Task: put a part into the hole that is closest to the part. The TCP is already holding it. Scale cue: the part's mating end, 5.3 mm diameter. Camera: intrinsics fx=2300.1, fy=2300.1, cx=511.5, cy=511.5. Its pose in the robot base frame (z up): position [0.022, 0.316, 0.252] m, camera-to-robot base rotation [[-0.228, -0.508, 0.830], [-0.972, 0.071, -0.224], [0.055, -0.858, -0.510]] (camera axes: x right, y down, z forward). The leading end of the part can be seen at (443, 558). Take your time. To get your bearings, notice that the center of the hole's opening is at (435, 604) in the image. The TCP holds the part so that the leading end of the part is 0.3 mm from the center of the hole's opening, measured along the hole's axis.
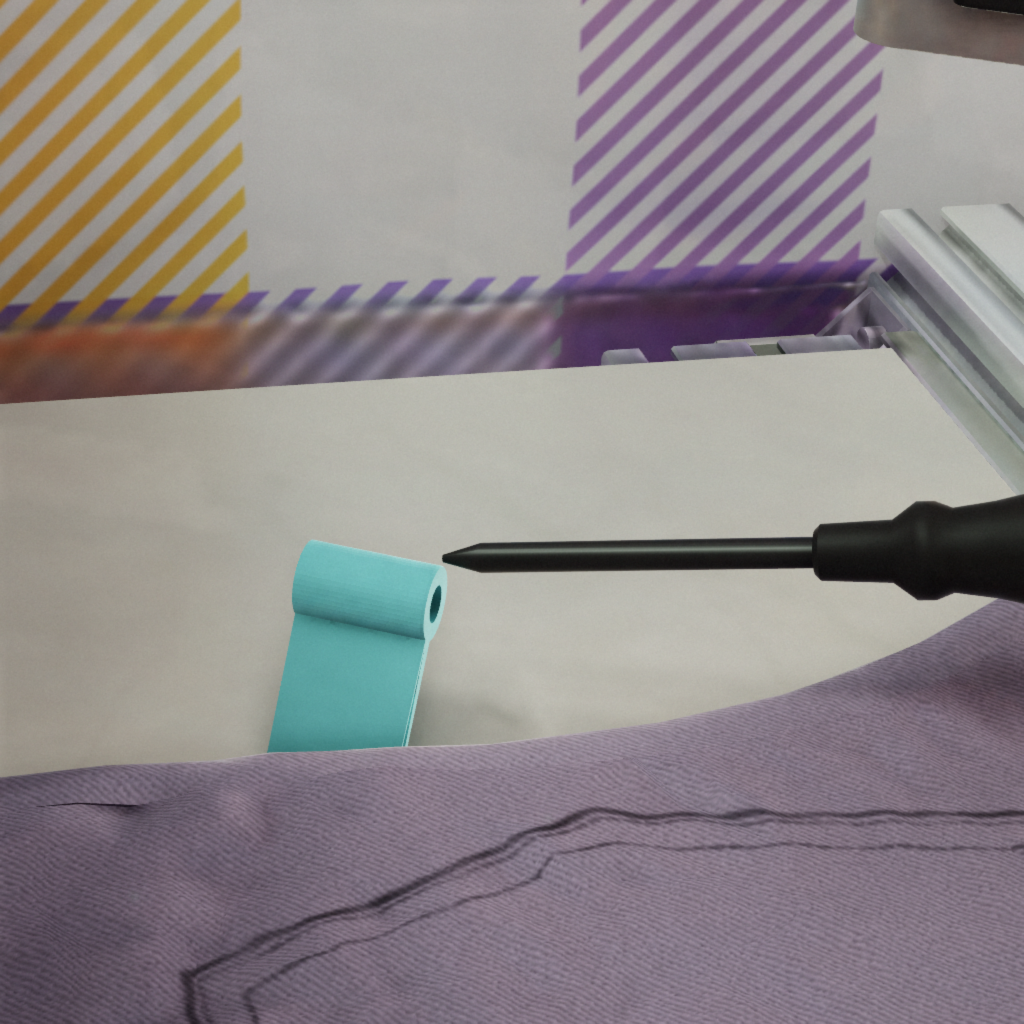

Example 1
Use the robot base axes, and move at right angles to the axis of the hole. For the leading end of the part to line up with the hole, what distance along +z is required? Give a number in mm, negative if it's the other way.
-8.2
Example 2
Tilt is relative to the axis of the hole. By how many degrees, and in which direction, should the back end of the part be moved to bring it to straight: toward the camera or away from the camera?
4°, away from the camera
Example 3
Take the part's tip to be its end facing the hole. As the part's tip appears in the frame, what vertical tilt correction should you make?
Tip tilted up
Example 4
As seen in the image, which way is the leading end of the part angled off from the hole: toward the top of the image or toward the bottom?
bottom
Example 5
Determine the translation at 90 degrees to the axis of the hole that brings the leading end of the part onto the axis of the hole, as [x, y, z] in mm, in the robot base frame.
[-2.1, 1.2, -8.2]
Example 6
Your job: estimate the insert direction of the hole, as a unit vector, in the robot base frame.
[0.49, 0.87, 0.00]
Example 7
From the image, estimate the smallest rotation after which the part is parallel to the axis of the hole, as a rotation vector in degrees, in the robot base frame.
[10, -6, -3]
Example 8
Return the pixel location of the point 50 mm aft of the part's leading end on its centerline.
(723, 553)
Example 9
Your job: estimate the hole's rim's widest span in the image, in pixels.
39 px
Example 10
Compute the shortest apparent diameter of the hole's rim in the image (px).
9 px
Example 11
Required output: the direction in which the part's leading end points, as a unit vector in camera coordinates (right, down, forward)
[-0.96, 0.02, 0.27]
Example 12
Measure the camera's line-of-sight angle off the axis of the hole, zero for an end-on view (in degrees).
76°
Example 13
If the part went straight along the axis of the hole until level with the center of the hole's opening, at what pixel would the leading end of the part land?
(441, 558)
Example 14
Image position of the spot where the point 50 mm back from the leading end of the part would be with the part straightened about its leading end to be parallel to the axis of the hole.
(721, 614)
